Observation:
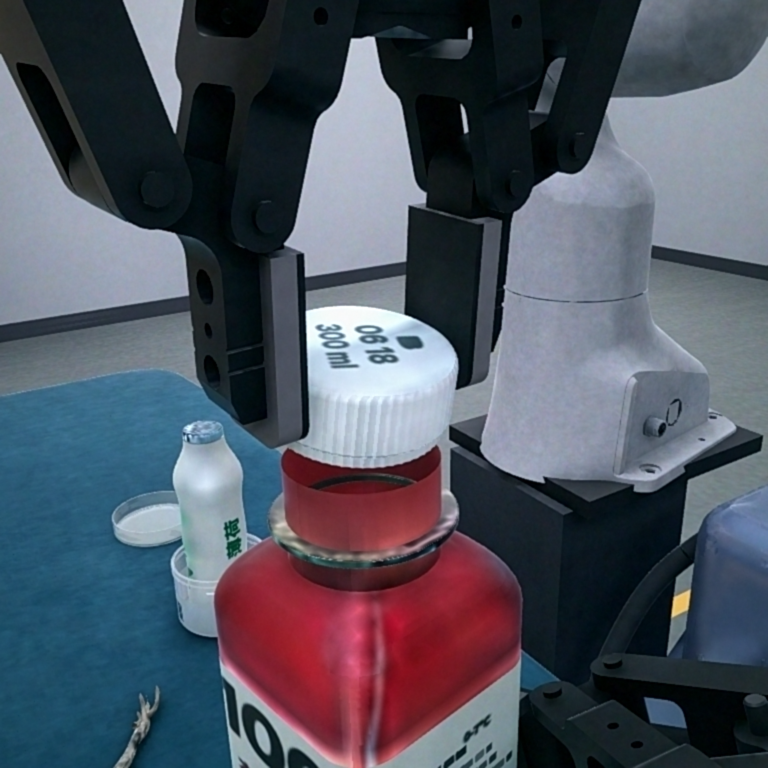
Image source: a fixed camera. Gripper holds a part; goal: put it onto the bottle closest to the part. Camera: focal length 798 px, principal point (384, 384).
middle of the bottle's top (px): (363, 508)
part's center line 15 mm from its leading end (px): (361, 354)
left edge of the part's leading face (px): (264, 410)
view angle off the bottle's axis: 61 deg
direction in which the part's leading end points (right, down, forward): [-0.10, 0.86, 0.50]
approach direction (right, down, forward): [0.03, 0.94, 0.35]
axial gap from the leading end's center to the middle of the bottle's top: 21.8 mm
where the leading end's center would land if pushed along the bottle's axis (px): (358, 504)
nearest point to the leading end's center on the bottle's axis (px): (359, 418)
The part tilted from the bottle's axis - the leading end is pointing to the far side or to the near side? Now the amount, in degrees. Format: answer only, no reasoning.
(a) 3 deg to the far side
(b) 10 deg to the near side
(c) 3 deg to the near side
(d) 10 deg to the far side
d
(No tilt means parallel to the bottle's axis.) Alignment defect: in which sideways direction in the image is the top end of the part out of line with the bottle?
Right
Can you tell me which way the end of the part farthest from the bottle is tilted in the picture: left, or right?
Right
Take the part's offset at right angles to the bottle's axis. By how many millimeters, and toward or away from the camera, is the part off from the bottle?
1.9 mm away from the camera.
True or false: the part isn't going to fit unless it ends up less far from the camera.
True
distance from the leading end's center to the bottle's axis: 2.1 mm
